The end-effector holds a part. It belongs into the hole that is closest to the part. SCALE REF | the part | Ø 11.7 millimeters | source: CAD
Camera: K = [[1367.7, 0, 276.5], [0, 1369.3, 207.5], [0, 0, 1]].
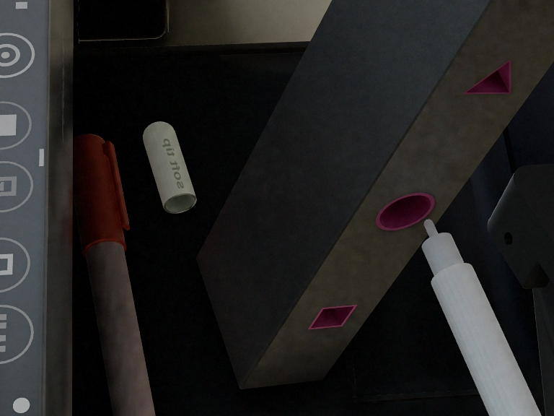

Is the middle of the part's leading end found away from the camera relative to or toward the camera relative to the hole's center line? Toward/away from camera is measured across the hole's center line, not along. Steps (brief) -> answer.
Leading end at (426, 220), hole at (405, 211)
Gap along the axis ≈ 3.8 mm
Pushed straight in, it lands at (421, 208)
Its miss has a component of 3.9 px away from the camera
Scale that way ≈ 1.77 px/mm
Offset = 3.9 / 1.77 = 2.2 mm
=> Away
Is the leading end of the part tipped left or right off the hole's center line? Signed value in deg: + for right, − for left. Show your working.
Leading end at (426, 220)
50 mm back along its center line: (499, 381)
If it were straight, that would be at (498, 380)
The difference has a component of 0.4 px right
At about 3.98 px/mm, that's 0.4 / 3.98 = 0.1 mm
Its back end leans asin(0.1 / 50) = 0° that way
=> 0
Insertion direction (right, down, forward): [-0.31, -0.80, 0.51]
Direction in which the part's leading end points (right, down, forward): [-0.31, -0.81, 0.50]
